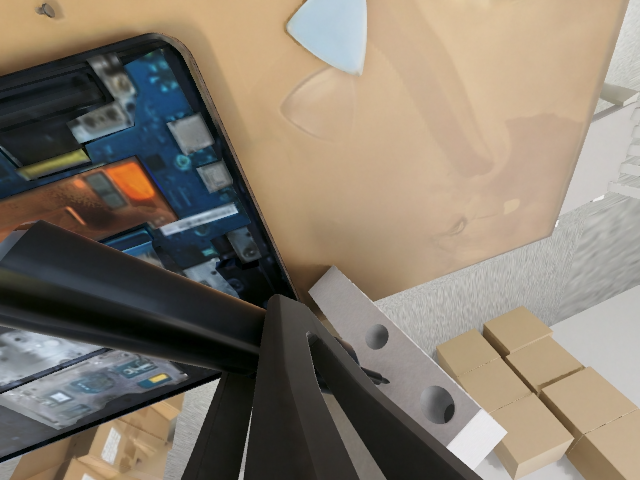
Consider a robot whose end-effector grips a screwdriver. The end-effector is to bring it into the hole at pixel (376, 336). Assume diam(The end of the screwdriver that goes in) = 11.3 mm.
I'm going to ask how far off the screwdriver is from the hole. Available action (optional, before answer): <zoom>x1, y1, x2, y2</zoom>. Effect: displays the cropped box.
<zoom>280, 210, 550, 480</zoom>
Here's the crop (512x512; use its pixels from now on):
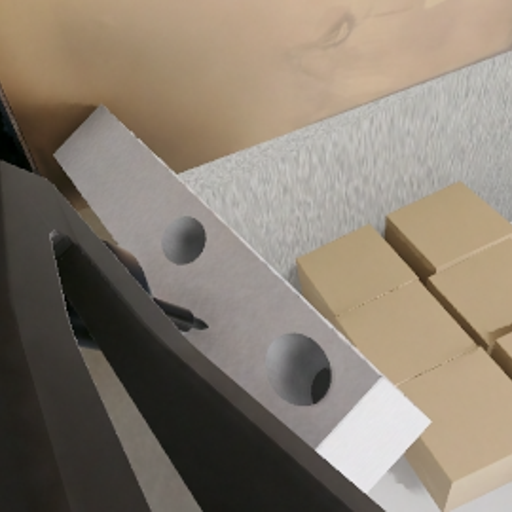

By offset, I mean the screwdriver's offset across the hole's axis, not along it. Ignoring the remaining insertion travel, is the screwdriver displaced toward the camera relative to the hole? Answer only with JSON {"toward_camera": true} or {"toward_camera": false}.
{"toward_camera": true}

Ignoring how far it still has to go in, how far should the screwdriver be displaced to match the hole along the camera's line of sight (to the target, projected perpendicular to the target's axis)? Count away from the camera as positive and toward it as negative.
+20.3 mm

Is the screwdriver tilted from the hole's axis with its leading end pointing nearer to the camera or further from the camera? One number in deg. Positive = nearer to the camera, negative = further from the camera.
0.2

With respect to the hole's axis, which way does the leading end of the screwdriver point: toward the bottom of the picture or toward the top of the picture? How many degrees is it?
7.7° up

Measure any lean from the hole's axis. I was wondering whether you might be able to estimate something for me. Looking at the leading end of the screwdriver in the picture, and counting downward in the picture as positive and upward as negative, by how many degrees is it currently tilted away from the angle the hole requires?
-7.7°
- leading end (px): x=207, y=326
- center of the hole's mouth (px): x=183, y=240
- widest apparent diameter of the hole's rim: 50 px
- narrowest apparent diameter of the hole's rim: 43 px
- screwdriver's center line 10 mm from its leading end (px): x=184, y=319
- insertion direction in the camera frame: [0.59, 0.58, 0.56]
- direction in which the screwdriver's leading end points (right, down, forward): [0.66, 0.47, 0.59]
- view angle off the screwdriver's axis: 30.1°
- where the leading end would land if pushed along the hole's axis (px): x=214, y=331
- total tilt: 7.7°
